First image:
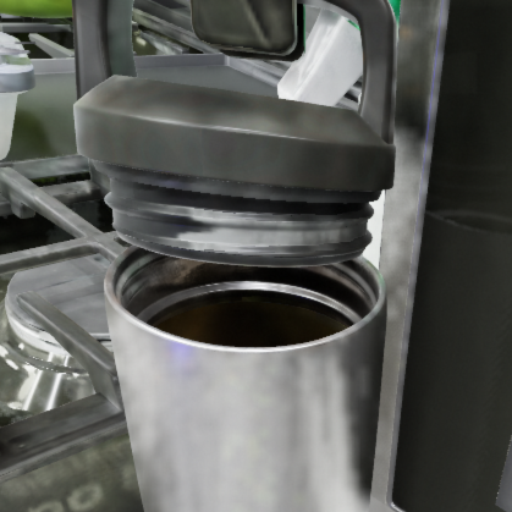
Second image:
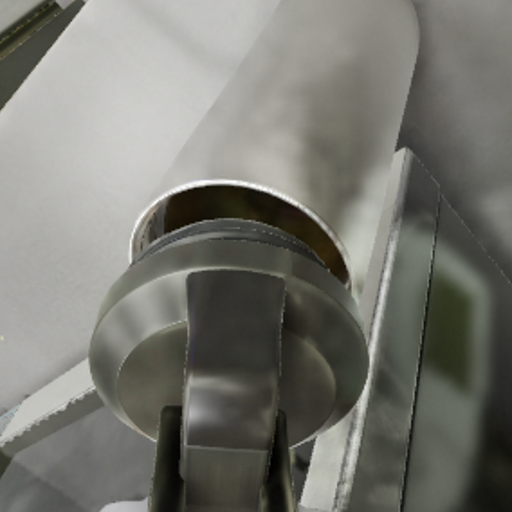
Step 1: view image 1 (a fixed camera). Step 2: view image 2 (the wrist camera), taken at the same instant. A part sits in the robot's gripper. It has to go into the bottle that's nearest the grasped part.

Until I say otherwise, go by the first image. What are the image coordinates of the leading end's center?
(246,244)

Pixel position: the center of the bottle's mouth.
(252,278)

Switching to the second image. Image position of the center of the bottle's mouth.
(236,285)

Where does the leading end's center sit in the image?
(229,303)

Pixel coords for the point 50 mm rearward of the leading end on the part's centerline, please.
(223,438)

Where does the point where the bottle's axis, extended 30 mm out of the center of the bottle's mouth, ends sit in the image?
(207,352)

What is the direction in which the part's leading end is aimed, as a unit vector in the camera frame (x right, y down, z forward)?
[0.06, -0.74, 0.67]

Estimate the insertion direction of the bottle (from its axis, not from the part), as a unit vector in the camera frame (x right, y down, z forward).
[0.31, -0.71, 0.63]

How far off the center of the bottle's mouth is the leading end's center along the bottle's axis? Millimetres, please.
9.8 mm

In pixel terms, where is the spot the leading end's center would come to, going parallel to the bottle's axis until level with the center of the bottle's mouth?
(238,283)

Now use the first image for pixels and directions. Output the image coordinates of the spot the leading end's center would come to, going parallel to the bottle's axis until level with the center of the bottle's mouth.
(248,277)

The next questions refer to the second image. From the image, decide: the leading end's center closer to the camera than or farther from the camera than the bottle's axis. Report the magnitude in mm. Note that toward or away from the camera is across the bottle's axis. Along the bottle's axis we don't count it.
Closer, 1.1 mm

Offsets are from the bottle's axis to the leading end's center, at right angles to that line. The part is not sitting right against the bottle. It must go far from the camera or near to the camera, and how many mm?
Far from the camera, by 1.1 mm.

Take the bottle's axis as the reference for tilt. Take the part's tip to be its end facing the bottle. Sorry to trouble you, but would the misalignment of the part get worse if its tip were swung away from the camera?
Yes

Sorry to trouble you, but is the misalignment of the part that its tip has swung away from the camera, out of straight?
Yes

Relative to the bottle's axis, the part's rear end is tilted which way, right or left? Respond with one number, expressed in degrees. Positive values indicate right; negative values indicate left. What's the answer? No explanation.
14

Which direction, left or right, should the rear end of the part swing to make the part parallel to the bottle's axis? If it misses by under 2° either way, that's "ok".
Left

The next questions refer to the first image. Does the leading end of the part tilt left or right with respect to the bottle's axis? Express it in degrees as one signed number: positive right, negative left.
-2
